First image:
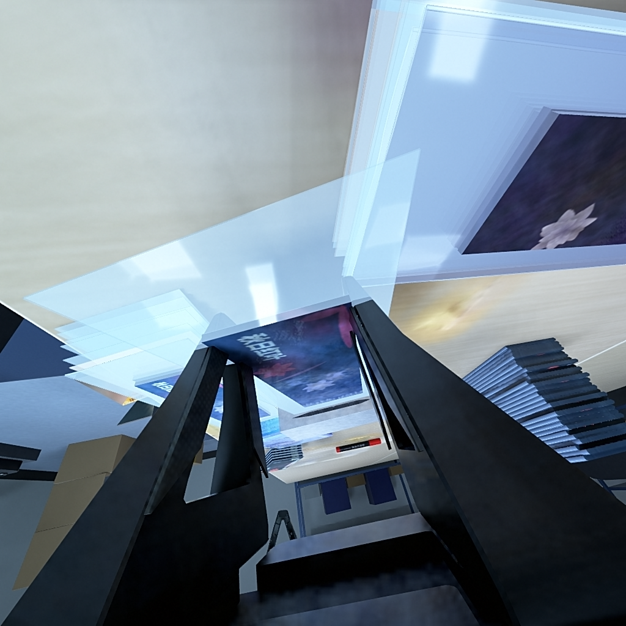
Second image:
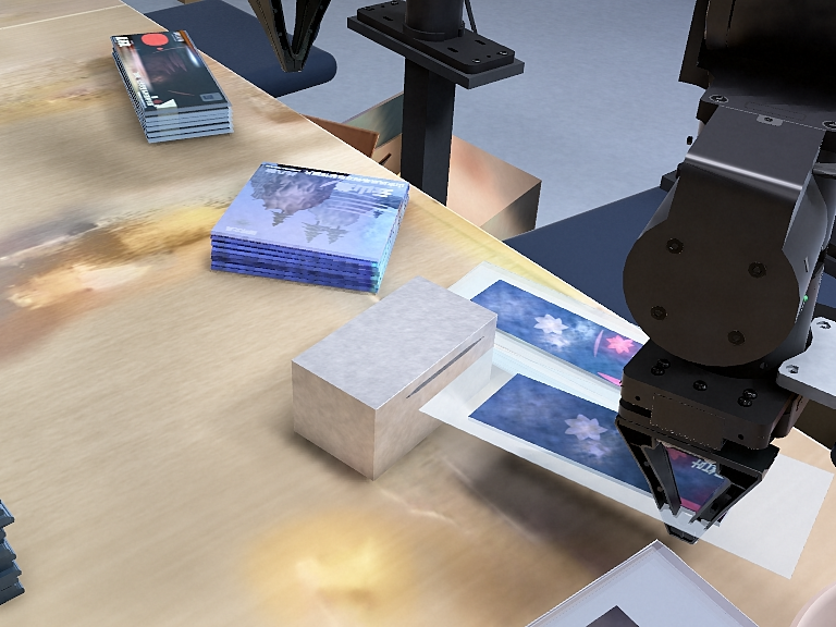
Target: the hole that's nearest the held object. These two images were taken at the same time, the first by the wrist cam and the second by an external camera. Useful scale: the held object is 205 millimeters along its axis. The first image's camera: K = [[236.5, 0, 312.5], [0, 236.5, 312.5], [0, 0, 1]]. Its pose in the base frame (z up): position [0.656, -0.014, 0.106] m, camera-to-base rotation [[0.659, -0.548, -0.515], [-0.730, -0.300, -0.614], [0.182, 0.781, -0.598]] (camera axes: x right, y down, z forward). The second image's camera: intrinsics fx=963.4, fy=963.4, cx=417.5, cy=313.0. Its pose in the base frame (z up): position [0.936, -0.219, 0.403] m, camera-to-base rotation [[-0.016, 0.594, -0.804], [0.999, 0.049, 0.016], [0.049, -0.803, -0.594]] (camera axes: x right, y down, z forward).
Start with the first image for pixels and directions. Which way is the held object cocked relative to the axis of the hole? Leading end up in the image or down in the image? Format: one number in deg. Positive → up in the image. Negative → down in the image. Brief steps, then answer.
Leading end at [333, 404]
50 mm back along its center line: [325, 394]
If it were straight, that would be at [326, 387]
The difference has a component of 6.9 px down in the image
At about 1.36 px/mm, that's 6.9 / 1.36 = 5.1 mm
Its rear end leans asin(5.1 / 50) = 6° that way, so its leading end points up in the image
=> 6

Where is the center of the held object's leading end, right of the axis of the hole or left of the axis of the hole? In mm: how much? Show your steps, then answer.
Leading end at [333, 404], hole at [331, 408]
Gap along the axis ≈ 9.8 mm
Pushed straight in, it lands at [334, 407]
Its miss has a component of 3.4 px right
Scale that way ≈ 1.05 px/mm
Offset = 3.4 / 1.05 = 3.2 mm
=> Right, 3.2 mm
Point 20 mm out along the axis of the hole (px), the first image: [328, 403]
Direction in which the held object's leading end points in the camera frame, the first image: [0.19, 0.49, 0.85]
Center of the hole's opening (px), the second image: [446, 366]
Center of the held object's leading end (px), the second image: [456, 376]
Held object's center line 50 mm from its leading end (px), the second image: [531, 407]
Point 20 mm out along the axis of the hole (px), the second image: [474, 380]
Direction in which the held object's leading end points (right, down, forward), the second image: [-0.80, -0.31, 0.51]
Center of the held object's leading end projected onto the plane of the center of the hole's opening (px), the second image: [443, 369]
